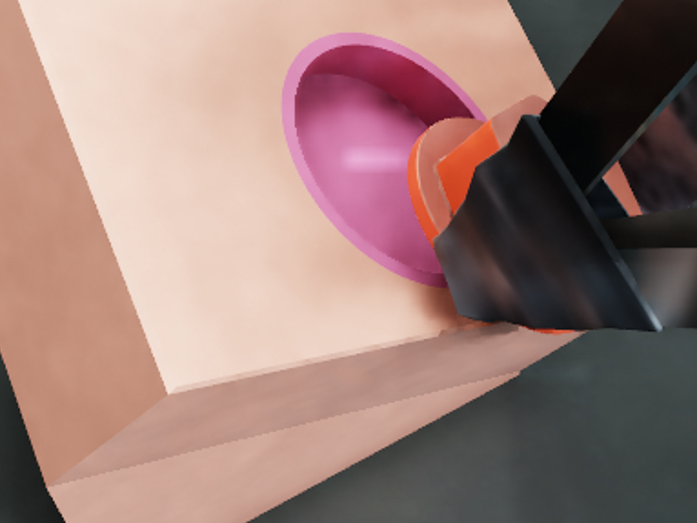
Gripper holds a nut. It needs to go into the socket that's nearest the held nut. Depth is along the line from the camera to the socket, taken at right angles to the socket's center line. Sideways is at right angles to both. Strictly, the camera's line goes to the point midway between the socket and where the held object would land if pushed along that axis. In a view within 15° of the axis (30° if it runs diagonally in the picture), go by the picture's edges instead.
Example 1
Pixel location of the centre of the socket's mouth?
(404, 154)
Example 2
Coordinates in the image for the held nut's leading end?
(503, 228)
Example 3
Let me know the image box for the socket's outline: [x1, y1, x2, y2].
[294, 44, 508, 273]
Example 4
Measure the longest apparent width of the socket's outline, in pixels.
265
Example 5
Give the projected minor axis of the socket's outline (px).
167
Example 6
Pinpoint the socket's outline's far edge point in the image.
(469, 109)
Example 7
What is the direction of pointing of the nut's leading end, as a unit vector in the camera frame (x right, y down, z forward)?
[-0.50, 0.58, 0.64]
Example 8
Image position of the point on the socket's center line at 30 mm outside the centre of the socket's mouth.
(543, 41)
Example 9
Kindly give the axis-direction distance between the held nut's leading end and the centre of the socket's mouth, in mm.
6
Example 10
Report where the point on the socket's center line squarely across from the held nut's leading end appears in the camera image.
(430, 133)
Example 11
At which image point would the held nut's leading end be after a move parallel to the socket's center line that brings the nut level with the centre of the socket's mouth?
(474, 247)
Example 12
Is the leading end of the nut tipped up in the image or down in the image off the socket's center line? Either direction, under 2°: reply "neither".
Down
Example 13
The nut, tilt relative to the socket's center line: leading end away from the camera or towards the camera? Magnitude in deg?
5° towards
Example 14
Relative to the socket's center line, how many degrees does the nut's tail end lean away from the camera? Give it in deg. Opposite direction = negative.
5
